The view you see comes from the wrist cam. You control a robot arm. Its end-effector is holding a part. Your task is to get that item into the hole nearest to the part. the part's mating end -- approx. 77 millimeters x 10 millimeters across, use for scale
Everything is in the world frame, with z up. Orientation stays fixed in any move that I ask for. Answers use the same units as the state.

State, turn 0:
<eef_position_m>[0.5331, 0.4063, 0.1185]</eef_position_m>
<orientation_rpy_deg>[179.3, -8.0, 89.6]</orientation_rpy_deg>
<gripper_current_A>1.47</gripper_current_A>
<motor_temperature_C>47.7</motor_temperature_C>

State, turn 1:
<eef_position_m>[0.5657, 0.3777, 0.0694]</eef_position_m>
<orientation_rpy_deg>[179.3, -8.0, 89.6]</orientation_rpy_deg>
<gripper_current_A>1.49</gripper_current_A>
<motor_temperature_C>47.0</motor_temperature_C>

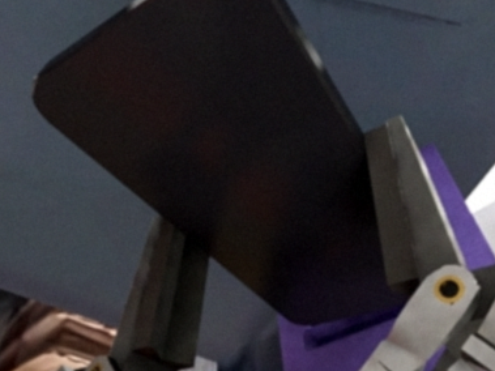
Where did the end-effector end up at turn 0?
[0.5331, 0.4063, 0.1185]
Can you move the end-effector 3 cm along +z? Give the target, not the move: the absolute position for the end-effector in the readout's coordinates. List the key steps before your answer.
Now at [0.5657, 0.3777, 0.0694]
Move by [0.0000, 0.0000, 0.0300]
x: 0.5657 + 0.0000 = 0.5657
y: 0.3777 + 0.0000 = 0.3777
z: 0.0694 + 0.0300 = 0.0994
Answer: [0.5657, 0.3777, 0.0994]
